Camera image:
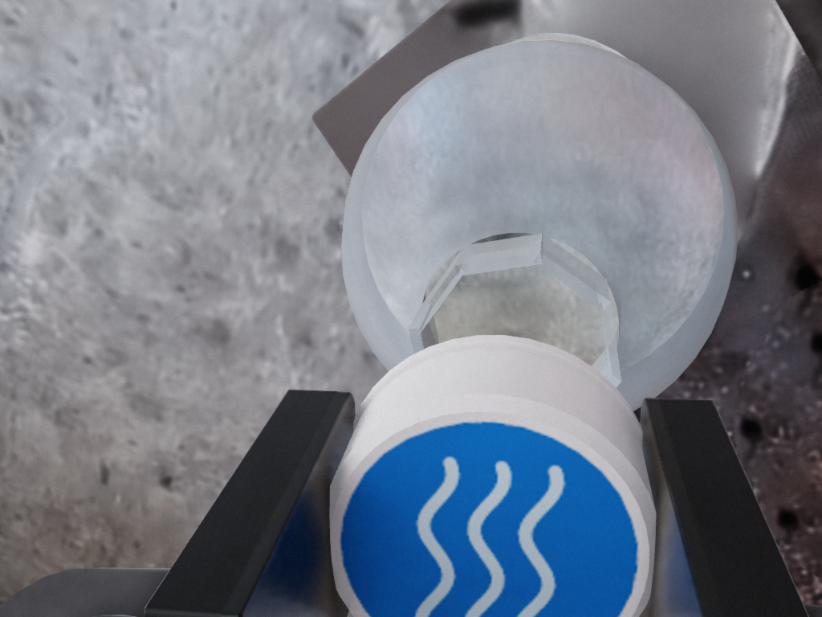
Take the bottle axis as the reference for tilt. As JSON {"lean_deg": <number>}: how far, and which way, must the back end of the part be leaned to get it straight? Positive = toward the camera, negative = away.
{"lean_deg": 1.7}
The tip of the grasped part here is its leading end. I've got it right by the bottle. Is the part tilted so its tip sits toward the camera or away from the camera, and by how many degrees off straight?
Tip toward the camera, 1.7°
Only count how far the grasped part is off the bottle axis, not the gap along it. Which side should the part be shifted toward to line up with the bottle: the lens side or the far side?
the lens side
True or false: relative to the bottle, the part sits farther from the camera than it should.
True
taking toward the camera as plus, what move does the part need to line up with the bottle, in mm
+7 mm
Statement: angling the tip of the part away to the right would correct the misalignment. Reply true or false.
true
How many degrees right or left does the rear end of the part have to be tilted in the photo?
1.6° left.
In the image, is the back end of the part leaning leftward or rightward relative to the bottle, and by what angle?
Rightward, 1.6°
